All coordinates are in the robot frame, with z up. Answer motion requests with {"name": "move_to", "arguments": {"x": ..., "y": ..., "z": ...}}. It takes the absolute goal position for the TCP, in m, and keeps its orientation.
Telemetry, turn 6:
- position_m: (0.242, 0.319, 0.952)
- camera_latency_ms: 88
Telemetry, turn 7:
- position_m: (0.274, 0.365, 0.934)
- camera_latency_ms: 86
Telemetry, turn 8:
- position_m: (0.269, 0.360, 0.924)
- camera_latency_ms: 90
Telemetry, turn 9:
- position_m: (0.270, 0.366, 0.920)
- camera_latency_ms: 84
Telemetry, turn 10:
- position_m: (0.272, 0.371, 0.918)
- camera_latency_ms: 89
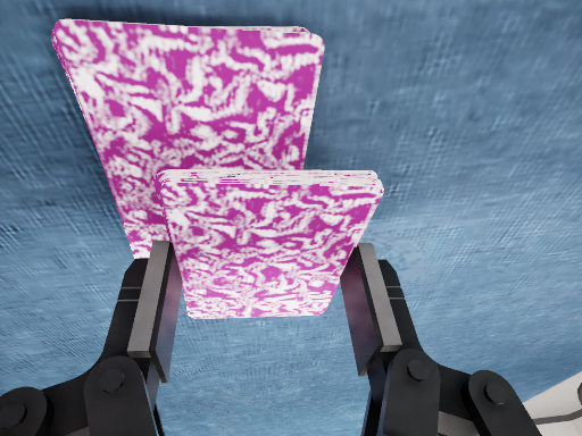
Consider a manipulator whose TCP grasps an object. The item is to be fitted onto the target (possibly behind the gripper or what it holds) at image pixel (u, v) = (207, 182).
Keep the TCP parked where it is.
{"name": "move_to", "arguments": {"x": 0.272, "y": 0.371, "z": 0.918}}
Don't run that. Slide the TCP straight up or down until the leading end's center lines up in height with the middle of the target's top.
{"name": "move_to", "arguments": {"x": 0.272, "y": 0.371, "z": 0.909}}
